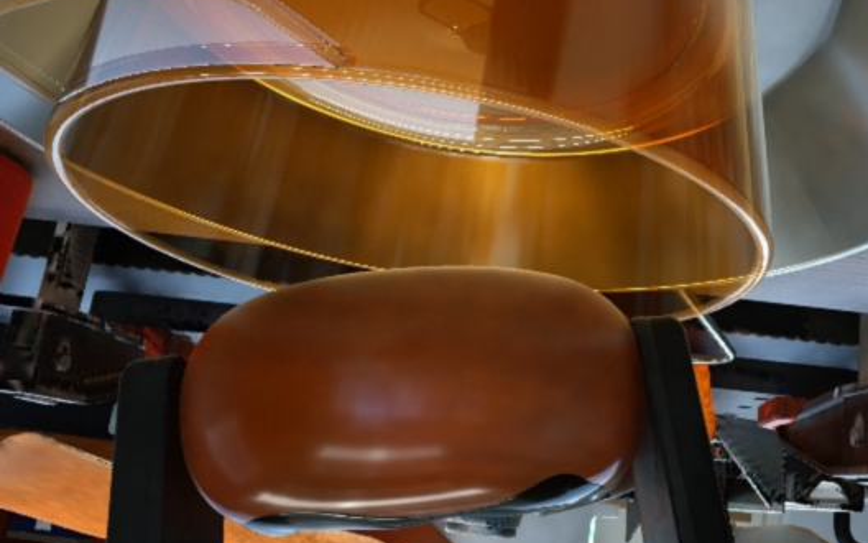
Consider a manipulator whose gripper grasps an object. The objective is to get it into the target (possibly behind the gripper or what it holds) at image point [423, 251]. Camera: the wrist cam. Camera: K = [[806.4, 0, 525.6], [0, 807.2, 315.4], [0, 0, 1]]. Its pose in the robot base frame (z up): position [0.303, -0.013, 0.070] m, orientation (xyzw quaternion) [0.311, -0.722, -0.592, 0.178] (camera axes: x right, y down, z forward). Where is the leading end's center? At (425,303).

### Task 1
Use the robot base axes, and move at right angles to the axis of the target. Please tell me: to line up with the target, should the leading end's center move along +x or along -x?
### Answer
+x

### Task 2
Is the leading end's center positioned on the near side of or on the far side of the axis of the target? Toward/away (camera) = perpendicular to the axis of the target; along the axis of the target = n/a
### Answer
far side

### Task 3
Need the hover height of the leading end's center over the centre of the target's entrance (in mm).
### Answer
4 mm

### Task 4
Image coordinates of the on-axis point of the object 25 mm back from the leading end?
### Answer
(432,489)

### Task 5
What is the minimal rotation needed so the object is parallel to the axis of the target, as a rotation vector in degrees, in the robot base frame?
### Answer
[-5, 9, 0]

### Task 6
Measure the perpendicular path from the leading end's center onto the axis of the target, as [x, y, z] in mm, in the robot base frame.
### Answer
[6.0, -7.1, 0.0]

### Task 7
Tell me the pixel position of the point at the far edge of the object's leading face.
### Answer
(419,336)

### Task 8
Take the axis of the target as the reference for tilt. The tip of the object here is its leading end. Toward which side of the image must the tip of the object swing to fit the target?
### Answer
Right

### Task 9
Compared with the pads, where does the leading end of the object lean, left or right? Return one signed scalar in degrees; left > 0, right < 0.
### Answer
-2

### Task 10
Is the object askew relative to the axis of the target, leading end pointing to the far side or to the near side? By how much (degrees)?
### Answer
0°

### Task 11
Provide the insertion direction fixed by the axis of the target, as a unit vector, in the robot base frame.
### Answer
[0.00, 0.00, -1.00]

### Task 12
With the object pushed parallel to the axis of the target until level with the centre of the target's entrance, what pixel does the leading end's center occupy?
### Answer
(429,272)

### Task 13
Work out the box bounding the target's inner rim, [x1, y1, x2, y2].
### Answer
[60, 82, 756, 330]

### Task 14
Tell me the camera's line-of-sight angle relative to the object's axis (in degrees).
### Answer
77°

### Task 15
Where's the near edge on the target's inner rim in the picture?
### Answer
(442,97)

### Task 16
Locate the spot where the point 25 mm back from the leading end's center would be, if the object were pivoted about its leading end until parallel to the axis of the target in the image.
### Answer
(398,488)
